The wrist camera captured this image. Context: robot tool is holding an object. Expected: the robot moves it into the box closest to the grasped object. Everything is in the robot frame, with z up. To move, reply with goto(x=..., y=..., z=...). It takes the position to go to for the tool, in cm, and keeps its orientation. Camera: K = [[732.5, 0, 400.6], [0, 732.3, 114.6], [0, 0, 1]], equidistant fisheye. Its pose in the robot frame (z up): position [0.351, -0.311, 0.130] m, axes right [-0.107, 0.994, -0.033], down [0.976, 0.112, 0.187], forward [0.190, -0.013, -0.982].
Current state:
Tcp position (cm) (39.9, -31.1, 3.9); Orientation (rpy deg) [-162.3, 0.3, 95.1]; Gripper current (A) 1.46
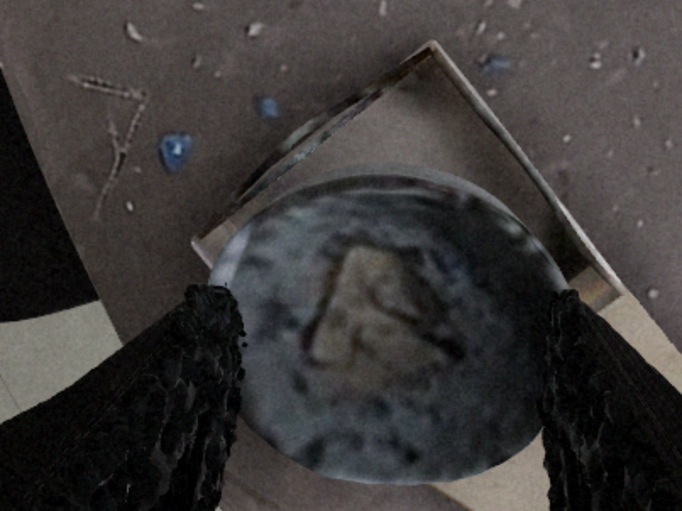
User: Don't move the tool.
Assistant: goto(x=39.9, y=-31.1, z=3.9)
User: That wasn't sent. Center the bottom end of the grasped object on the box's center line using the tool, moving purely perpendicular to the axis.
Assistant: goto(x=39.6, y=-30.8, z=3.9)
